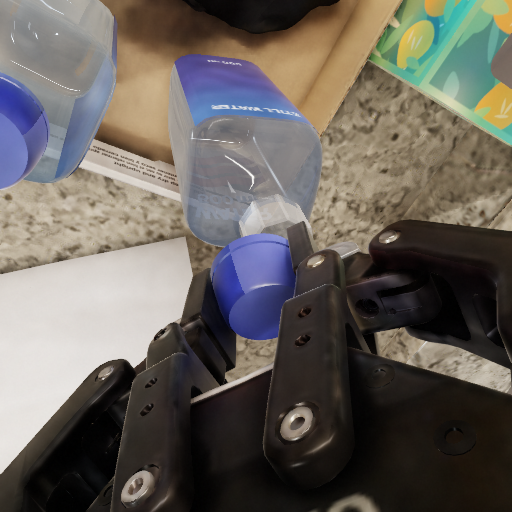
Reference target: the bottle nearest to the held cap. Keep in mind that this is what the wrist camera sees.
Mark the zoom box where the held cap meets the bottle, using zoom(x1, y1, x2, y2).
zoom(130, 100, 390, 360)
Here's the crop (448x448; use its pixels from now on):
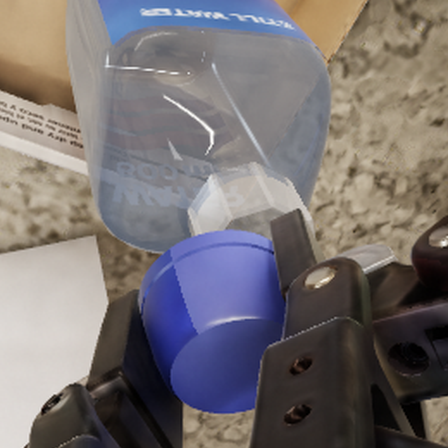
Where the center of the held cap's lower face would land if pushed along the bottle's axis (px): [206, 259]
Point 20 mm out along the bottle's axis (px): [286, 312]
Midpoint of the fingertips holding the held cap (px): [225, 295]
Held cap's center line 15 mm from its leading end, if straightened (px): [233, 338]
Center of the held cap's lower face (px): [216, 289]
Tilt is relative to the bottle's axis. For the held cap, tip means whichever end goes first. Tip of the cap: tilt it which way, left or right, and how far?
2° to the left
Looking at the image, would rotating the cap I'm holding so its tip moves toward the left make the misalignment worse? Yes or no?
No
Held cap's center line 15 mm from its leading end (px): [231, 343]
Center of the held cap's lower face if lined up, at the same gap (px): [274, 283]
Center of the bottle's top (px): [261, 253]
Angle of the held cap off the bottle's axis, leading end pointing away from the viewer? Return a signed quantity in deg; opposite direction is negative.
-4
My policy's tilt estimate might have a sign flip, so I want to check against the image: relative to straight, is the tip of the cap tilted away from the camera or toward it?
The tip is tilted toward the camera.
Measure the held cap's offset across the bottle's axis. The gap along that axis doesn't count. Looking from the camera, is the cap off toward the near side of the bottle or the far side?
Near side
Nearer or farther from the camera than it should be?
nearer
